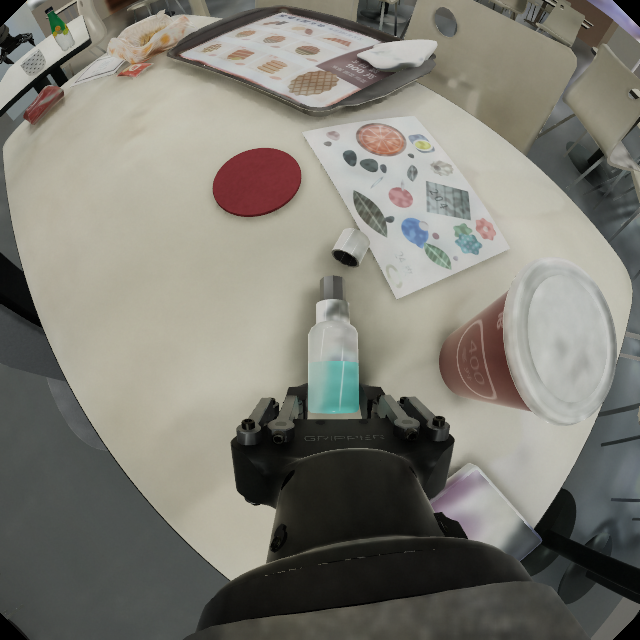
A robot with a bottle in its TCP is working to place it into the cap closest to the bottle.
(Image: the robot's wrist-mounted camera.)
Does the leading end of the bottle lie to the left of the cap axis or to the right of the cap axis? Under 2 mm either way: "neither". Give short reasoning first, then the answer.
Leading end at [332, 280], cap at [345, 258]
Gap along the axis ≈ 21.4 mm
Pushed straight in, it lands at [344, 258]
Its miss has a component of 0.9 px to the left
Scale that way ≈ 1.25 px/mm
Offset = 0.9 / 1.25 = 0.7 mm
Final answer: neither
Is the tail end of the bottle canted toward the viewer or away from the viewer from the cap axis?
toward
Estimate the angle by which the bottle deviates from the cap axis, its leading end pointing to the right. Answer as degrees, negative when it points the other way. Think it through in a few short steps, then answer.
Leading end at [332, 280]
50 mm back along its center line: [333, 343]
If it were straight, that would be at [302, 336]
The difference has a component of 30.4 px to the right
At about 1.36 px/mm, that's 30.4 / 1.36 = 22.4 mm
Its tail end leans asin(22.4 / 50) = 27° that way, so its leading end points to the left
Final answer: -27
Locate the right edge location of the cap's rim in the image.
[357, 264]
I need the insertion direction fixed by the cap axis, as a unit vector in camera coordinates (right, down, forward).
[0.46, -0.87, 0.20]
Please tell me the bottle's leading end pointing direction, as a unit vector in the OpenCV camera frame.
[0.00, -0.97, 0.26]
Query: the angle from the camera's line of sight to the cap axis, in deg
66
